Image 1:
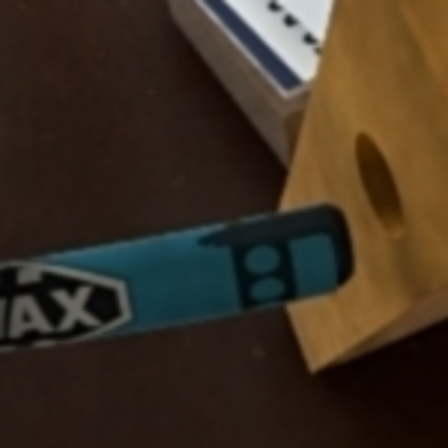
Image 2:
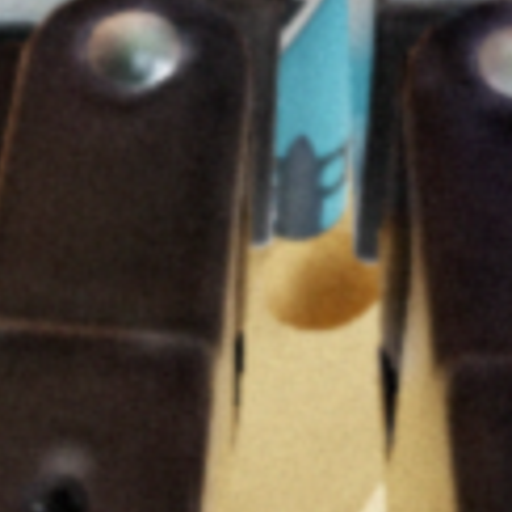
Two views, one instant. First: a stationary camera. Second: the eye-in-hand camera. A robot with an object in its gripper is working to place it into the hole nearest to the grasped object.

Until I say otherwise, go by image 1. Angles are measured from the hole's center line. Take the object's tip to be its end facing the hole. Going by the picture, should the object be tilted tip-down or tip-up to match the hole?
tip-up
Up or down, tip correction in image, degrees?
Up 8.9°
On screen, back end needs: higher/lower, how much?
Lower, 8.9°
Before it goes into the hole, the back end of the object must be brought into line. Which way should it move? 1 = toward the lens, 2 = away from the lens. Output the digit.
1
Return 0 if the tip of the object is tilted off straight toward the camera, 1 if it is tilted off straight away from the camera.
0
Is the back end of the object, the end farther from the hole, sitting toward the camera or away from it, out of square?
Away from it
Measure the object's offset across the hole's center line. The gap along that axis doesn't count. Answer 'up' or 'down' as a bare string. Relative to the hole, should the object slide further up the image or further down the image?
up
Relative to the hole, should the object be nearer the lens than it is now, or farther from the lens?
Nearer
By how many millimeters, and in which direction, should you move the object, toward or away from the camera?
1.7 mm toward the camera
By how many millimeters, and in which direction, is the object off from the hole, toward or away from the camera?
1.7 mm away from the camera
